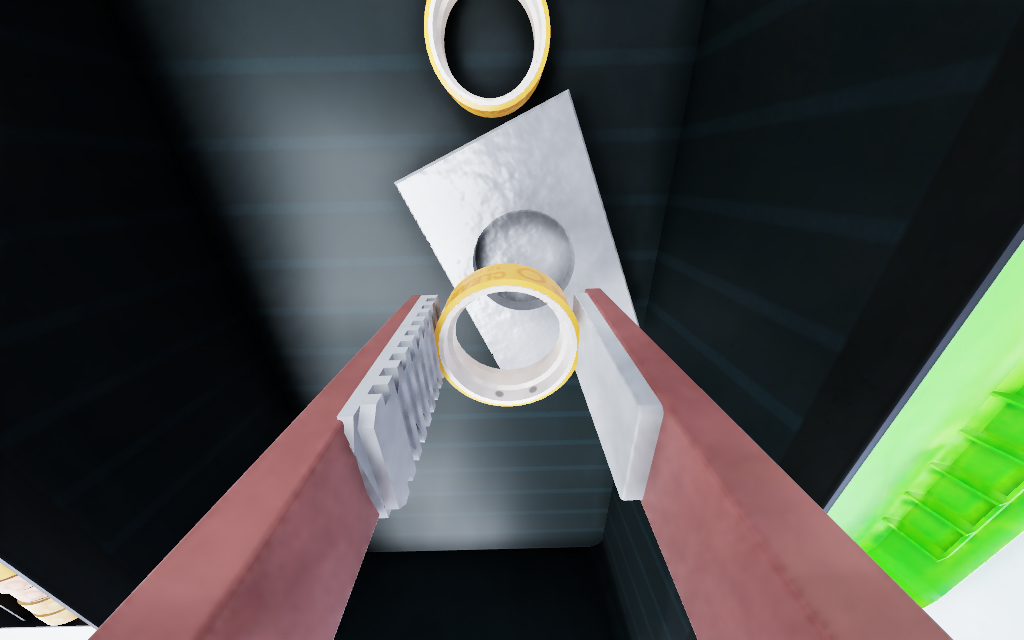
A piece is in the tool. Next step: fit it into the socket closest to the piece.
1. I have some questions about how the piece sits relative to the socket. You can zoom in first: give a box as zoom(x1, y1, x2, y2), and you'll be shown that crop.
zoom(380, 180, 630, 430)
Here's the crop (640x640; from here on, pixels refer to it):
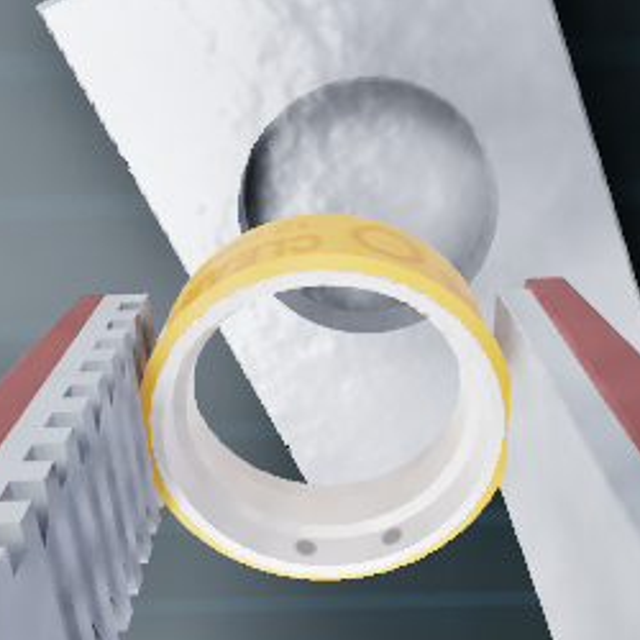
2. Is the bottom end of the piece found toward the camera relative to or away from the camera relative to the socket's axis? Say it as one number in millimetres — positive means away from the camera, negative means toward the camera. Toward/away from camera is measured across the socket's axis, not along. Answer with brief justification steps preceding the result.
Leading end at [327, 370], socket at [368, 214]
Gap along the axis ≈ 30.7 mm
Pushed straight in, it lands at [327, 271]
Its miss has a component of 53.4 px away from the camera
Scale that way ≈ 6.91 px/mm
Offset = 53.4 / 6.91 = 7.7 mm
So: 7.7
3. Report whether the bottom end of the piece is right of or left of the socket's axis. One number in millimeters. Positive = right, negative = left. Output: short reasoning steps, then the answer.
Leading end at [327, 370], socket at [368, 214]
Gap along the axis ≈ 30.7 mm
Pushed straight in, it lands at [327, 271]
Its miss has a component of 44.8 px left
Scale that way ≈ 7.18 px/mm
Offset = 44.8 / 7.18 = 6.2 mm
So: -6.2
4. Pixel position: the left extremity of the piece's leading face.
[165, 382]
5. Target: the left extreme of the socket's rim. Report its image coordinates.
[238, 224]
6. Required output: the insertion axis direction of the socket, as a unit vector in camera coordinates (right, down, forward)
[-0.01, -0.44, 0.90]
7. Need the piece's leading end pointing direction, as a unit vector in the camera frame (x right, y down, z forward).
[-0.02, -0.44, 0.90]
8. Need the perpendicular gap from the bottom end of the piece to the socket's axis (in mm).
9.9 mm
